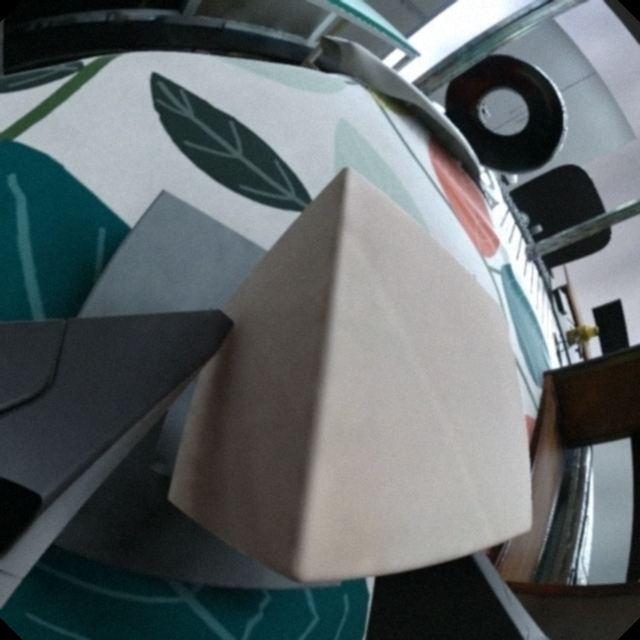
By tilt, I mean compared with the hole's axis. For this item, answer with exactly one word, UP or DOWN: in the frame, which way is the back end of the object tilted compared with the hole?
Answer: UP
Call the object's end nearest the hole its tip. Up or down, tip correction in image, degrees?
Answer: Up 7°
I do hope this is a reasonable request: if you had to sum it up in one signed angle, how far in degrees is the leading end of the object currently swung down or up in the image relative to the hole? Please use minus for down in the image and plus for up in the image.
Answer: -7°
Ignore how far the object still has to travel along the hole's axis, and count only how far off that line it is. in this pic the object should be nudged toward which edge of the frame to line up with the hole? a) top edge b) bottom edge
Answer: a
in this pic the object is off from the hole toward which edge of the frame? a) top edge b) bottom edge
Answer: b
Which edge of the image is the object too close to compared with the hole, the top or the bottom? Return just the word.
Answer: bottom
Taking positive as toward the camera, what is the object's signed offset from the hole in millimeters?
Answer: -0.8 mm
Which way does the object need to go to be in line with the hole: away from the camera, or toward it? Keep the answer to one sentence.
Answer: It needs to go toward the camera.
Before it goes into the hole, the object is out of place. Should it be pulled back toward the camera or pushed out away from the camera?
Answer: Pulled back
